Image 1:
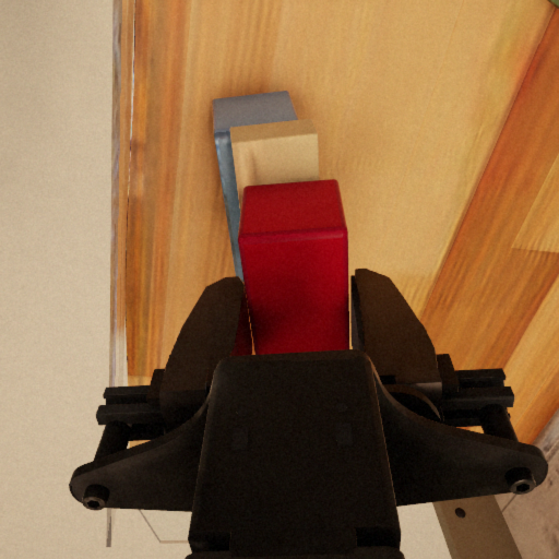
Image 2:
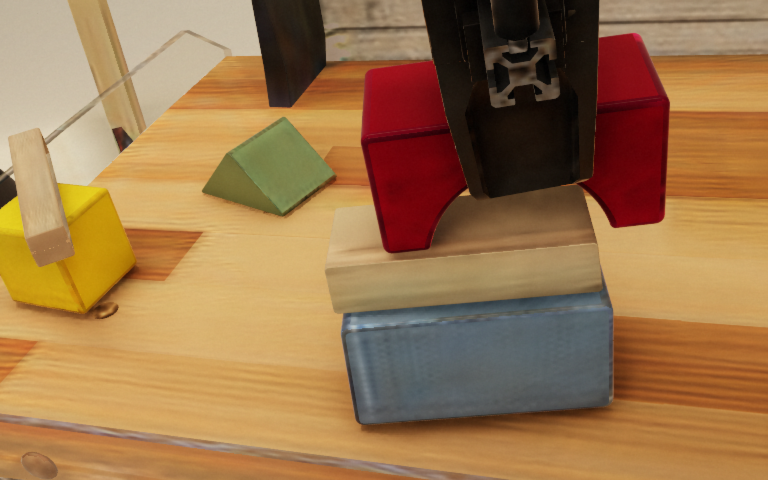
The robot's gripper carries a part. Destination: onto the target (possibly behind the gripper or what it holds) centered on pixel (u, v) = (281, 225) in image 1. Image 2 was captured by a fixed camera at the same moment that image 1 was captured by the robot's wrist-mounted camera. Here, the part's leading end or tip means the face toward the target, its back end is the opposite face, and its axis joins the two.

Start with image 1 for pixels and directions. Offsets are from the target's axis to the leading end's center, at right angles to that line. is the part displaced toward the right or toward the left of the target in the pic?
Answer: toward the right
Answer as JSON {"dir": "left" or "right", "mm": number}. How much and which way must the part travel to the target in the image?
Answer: {"dir": "left", "mm": 2}
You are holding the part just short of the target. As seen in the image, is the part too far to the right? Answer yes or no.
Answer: Yes
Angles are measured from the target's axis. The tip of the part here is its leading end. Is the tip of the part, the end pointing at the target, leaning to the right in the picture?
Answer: Yes
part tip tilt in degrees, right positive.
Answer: 5
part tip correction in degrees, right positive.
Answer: -5
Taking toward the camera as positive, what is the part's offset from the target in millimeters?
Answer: -14 mm
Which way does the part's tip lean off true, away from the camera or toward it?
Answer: Away
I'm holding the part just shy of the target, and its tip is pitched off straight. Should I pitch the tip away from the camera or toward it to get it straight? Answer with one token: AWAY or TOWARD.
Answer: TOWARD
